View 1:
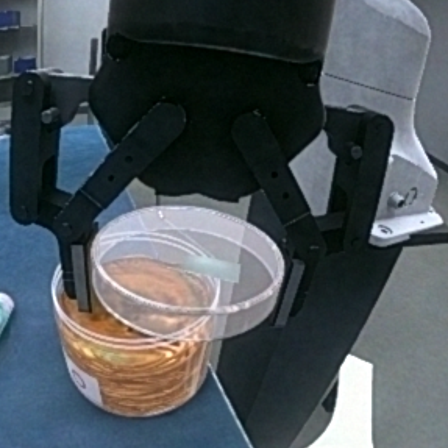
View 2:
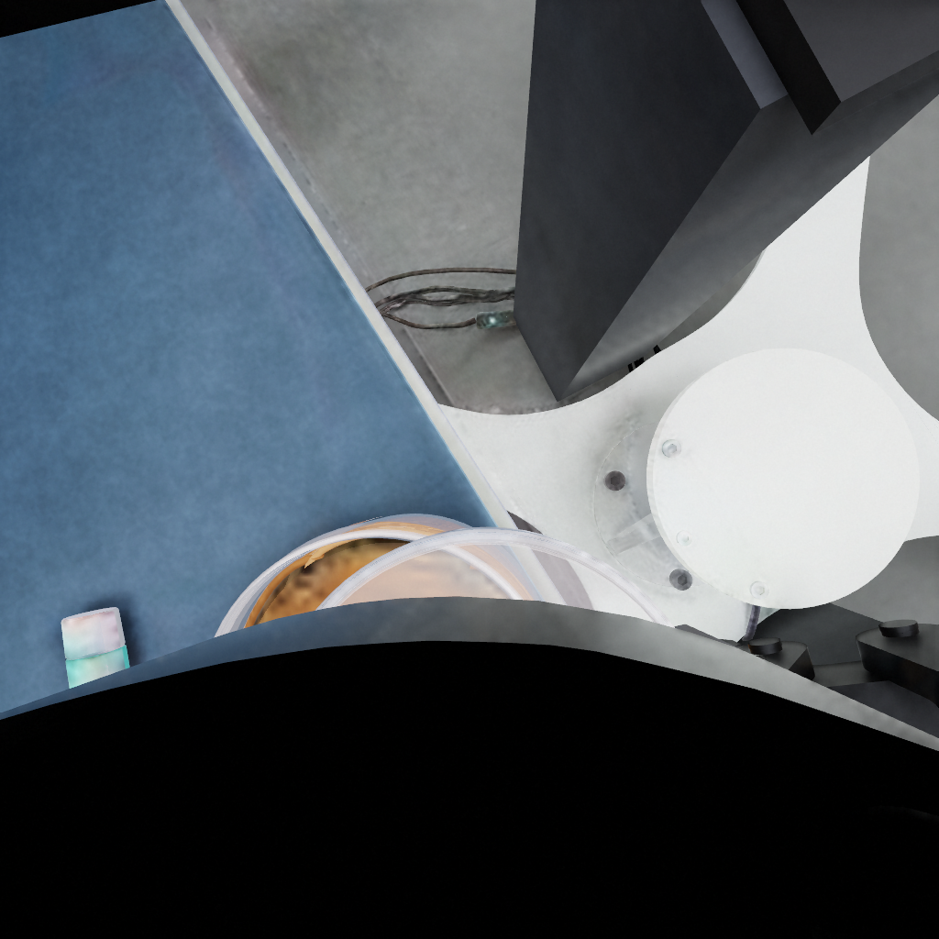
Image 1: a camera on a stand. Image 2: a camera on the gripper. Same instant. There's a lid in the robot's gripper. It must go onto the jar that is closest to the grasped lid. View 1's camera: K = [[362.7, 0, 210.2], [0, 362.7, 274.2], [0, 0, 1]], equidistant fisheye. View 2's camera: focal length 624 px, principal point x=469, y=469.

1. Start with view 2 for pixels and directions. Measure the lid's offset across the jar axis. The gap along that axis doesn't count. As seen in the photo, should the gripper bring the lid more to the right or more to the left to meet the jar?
It should bring it more to the left.
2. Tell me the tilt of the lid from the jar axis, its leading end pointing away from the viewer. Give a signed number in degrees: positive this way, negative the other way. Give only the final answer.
3
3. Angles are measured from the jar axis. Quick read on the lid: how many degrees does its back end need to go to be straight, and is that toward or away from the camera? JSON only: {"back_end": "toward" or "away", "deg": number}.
{"back_end": "away", "deg": 3}
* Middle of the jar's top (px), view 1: x=135, y=276
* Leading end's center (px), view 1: x=186, y=274
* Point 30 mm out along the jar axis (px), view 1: x=135, y=221
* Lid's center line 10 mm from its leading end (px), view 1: x=188, y=255
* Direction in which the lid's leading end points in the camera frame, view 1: [-0.13, 0.81, 0.58]
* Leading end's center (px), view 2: x=488, y=733
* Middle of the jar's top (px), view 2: x=377, y=717
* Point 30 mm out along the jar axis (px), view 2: x=342, y=784
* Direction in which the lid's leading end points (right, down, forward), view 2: [0.04, 0.08, 1.00]
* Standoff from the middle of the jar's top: 7.3 mm
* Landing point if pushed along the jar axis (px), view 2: x=488, y=719
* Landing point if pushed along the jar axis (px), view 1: x=184, y=287
